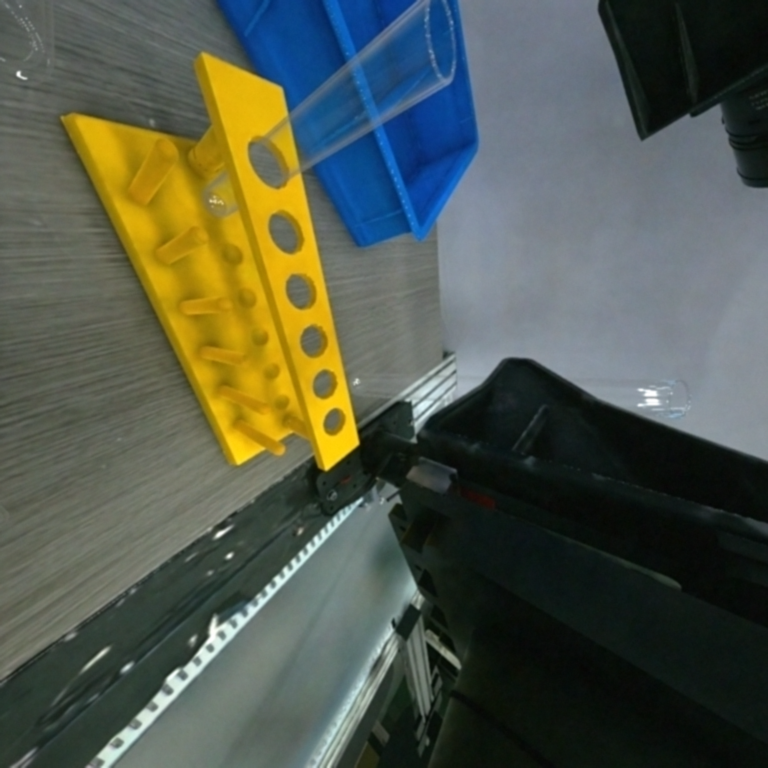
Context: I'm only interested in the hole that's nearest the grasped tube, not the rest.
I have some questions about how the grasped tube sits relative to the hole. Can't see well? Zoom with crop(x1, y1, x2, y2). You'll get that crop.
crop(270, 320, 440, 490)
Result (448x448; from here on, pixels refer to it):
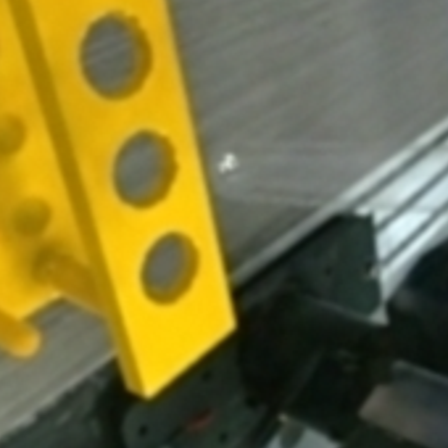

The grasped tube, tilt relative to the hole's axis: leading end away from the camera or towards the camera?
towards

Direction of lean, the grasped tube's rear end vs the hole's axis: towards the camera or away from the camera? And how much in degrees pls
8 degrees away

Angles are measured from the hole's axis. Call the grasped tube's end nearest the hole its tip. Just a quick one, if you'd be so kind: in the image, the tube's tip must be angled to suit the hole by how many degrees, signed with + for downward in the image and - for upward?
-8°

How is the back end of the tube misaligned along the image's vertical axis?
Tilted up

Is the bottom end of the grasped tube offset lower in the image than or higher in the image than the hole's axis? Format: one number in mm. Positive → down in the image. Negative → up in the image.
-4

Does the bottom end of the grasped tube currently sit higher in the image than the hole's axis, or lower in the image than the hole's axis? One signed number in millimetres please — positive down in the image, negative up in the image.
-4

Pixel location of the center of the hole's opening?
[146, 169]

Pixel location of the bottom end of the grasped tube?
[214, 169]

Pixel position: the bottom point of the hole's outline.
[137, 208]

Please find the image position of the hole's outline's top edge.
[155, 130]

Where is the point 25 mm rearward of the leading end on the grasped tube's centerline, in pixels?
[300, 173]

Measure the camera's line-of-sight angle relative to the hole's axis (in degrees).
40

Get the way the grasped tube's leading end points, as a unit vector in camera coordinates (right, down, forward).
[-0.88, -0.04, 0.48]

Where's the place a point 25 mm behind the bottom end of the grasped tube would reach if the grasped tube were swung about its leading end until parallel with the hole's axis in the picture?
[289, 185]

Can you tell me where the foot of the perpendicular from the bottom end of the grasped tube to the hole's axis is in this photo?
[208, 184]
